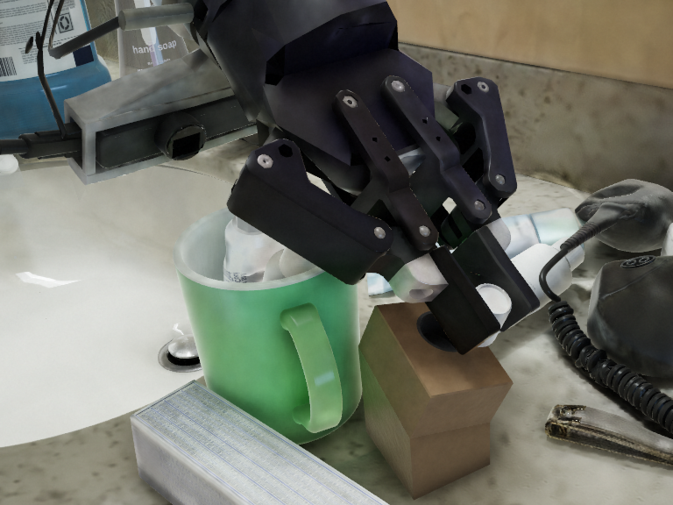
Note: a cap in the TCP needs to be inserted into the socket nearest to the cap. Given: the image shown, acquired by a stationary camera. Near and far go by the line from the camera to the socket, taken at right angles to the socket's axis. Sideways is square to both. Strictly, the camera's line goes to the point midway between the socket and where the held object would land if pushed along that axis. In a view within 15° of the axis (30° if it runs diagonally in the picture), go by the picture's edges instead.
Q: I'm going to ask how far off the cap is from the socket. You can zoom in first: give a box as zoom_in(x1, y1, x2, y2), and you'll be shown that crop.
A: zoom_in(380, 260, 550, 430)
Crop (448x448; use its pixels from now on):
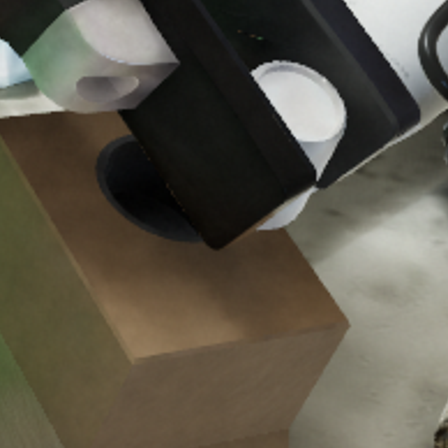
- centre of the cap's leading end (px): (245, 181)
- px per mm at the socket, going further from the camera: 4.3
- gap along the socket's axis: 5.9 mm
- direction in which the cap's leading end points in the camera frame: [-0.26, 0.64, 0.72]
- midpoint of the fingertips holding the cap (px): (318, 186)
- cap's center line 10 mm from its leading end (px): (271, 141)
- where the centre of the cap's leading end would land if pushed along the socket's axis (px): (231, 208)
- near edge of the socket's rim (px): (147, 225)

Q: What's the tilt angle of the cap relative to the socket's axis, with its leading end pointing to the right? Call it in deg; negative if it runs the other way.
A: -3.5

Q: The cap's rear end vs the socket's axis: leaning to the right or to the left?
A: right

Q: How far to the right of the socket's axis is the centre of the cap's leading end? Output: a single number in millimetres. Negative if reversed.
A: 9.7

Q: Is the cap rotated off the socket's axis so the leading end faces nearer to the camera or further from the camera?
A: further
